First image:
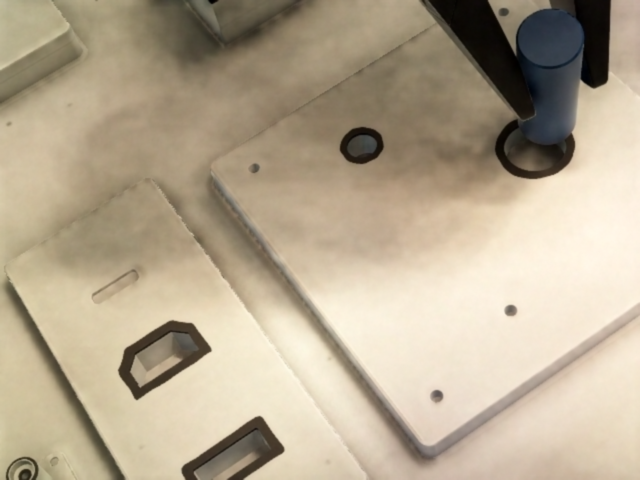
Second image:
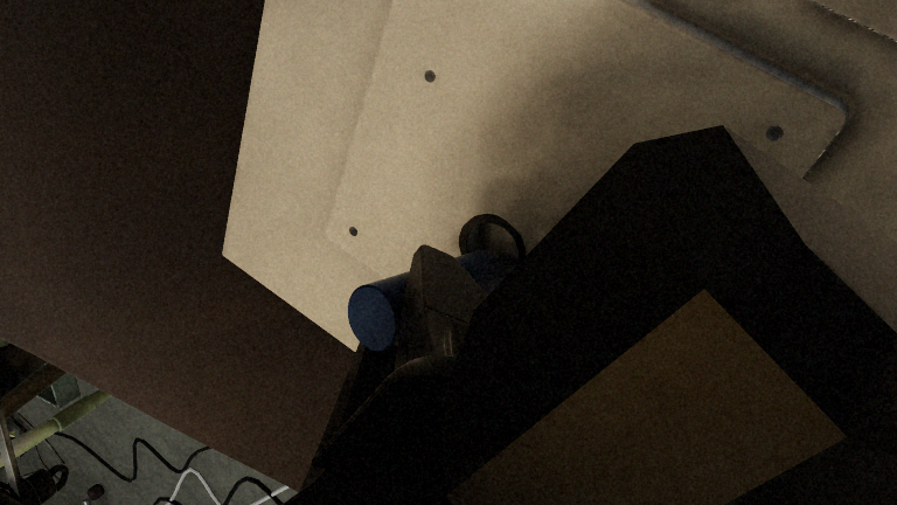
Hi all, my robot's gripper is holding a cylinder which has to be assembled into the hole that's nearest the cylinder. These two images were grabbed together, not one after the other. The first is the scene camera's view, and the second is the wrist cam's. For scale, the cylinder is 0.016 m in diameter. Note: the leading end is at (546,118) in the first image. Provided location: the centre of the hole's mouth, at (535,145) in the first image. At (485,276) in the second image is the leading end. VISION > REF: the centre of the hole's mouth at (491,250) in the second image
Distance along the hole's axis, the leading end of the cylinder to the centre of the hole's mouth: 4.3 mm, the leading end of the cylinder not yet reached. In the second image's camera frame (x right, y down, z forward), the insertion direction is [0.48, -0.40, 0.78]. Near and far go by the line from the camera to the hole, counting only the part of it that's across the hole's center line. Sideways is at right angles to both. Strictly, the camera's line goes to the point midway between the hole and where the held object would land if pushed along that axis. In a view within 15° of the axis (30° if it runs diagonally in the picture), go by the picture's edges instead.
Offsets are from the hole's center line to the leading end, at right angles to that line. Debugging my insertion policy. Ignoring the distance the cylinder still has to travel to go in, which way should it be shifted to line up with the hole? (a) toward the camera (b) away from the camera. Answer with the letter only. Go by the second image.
a
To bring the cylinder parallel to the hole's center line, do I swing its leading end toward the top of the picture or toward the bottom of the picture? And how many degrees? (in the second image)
up, 14°
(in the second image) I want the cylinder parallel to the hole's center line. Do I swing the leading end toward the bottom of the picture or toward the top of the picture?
up
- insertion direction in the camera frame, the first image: [0.17, 0.53, 0.83]
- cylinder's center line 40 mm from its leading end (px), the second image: (396,309)
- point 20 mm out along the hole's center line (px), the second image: (460,279)
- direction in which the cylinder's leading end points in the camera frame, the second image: [0.59, -0.17, 0.79]
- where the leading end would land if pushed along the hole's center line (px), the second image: (491,270)
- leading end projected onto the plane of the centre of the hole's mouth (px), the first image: (547,128)
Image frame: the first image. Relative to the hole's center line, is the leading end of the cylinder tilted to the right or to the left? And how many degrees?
left, 1°
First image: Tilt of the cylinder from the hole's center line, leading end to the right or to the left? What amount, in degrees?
left, 1°
